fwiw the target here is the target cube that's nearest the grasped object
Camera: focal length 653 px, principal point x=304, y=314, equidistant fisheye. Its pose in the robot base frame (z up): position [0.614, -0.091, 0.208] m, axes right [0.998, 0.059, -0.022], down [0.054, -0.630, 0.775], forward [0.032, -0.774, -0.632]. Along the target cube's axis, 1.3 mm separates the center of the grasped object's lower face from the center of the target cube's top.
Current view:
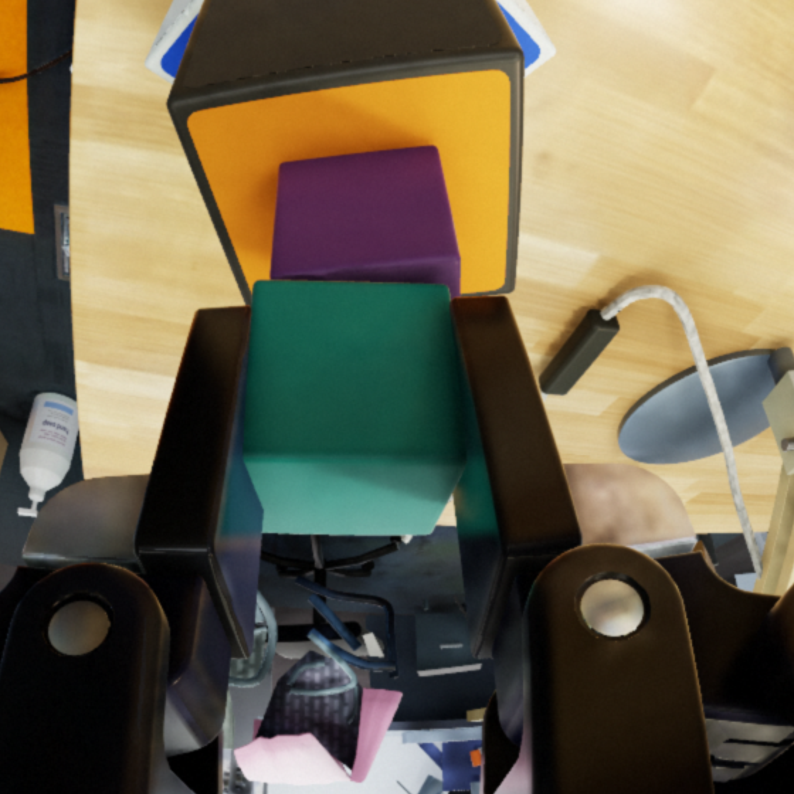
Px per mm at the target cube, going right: 7.0
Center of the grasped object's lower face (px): x=347, y=336

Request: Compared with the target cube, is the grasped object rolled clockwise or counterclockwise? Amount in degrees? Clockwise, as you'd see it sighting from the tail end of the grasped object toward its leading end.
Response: 10° clockwise

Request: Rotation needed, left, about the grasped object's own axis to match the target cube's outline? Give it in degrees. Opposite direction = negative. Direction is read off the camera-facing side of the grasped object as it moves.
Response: 10

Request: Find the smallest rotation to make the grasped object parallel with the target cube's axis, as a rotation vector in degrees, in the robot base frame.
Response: [-1, 0, 0]
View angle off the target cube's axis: 52°

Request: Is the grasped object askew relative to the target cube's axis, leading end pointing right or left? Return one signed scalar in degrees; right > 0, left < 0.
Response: 1

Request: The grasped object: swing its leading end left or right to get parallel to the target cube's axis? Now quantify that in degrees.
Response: 1° left
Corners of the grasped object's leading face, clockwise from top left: x=252, y=276, x=449, y=280, x=422, y=385, x=263, y=381
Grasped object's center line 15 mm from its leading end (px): x=347, y=430
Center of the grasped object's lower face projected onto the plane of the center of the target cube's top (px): x=347, y=329
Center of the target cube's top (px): x=373, y=327

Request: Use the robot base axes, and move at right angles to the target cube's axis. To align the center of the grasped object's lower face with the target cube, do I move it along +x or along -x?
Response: +x
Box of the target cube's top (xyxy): [266, 257, 462, 383]

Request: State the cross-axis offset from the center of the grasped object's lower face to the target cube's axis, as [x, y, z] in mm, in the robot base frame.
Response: [3.7, 0.8, 0.0]

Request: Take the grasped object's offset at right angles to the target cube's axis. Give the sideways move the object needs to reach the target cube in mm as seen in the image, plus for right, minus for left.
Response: +3.8 mm

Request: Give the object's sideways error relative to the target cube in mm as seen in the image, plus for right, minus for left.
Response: -3.8 mm

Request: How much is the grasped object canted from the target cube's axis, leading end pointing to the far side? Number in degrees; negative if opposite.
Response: -1
